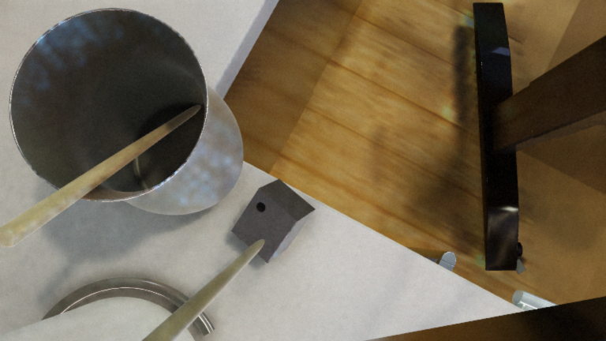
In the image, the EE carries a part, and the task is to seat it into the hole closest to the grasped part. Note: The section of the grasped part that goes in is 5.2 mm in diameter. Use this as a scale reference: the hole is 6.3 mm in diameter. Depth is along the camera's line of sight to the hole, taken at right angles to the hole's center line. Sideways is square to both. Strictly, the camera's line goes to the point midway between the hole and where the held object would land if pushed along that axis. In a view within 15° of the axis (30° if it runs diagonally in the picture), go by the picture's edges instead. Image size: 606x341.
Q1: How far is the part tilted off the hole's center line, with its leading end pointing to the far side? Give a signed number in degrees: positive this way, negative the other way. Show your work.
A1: Leading end at [262, 240]
50 mm back along its center line: [246, 257]
If it were straight, that would be at [217, 270]
The difference has a component of 27.5 px to the near side
At about 1.57 px/mm, that's 27.5 / 1.57 = 17.5 mm
Its back end leans asin(17.5 / 50) = 20° that way, so its leading end points to the far side
Answer: 20
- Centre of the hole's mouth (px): [260, 207]
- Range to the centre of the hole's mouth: 32.9 cm
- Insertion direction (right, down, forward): [0.40, -0.19, 0.90]
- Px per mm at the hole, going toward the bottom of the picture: 1.6
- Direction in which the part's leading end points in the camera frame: [0.09, -0.03, 1.00]
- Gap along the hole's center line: 13.4 mm
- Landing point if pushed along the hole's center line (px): [272, 234]
